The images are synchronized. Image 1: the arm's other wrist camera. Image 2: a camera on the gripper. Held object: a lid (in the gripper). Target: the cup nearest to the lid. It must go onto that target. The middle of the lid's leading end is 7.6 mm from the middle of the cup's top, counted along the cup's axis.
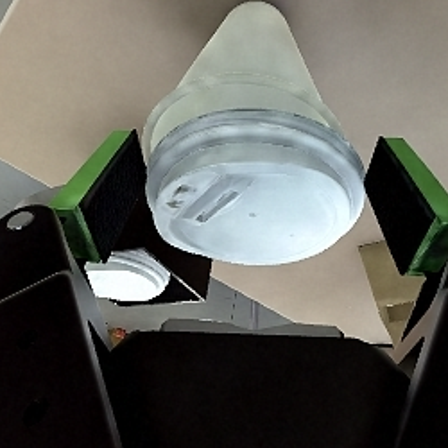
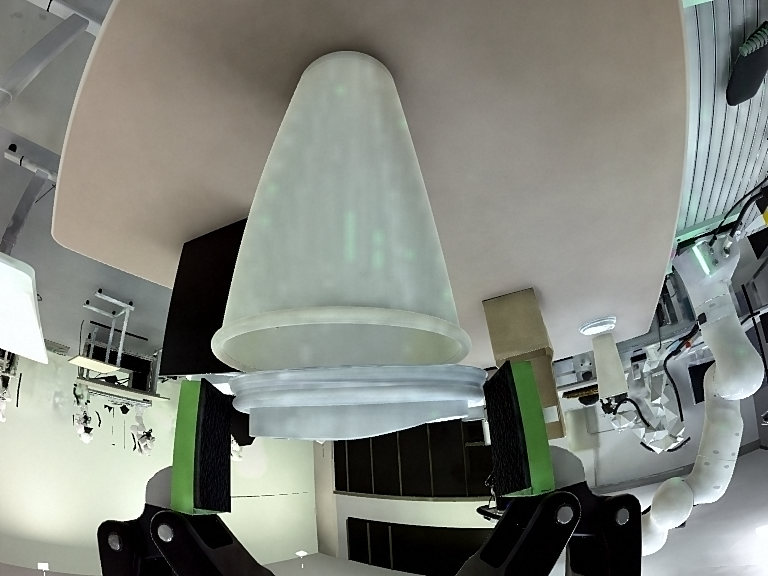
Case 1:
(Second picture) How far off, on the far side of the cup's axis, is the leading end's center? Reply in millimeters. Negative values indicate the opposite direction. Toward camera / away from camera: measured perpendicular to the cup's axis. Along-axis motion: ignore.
7.6

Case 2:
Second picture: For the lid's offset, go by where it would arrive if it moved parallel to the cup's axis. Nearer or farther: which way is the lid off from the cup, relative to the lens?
Farther

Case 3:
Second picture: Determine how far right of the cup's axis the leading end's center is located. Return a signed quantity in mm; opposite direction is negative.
5.5

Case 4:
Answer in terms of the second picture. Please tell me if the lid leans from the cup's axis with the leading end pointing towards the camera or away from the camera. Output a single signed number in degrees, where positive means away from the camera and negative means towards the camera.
-1
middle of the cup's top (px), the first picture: (243, 169)
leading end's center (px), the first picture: (253, 195)
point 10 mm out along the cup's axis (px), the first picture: (241, 187)
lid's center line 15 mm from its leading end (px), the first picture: (252, 225)
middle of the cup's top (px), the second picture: (342, 364)
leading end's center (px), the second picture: (358, 389)
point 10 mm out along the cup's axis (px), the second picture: (342, 392)
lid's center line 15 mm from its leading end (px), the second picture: (360, 429)
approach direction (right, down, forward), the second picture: [-0.05, -0.90, 0.43]
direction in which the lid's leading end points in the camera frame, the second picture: [-0.06, -0.91, 0.41]
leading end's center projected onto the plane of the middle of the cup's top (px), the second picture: (357, 368)
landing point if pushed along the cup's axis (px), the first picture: (254, 182)

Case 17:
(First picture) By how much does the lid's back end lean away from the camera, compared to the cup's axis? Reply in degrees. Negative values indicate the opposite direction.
1

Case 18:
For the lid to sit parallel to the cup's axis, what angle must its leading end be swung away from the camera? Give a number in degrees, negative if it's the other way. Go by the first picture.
1

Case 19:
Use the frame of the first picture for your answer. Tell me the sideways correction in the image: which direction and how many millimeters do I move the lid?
Left, 5.3 mm

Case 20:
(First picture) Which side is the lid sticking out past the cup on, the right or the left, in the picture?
right
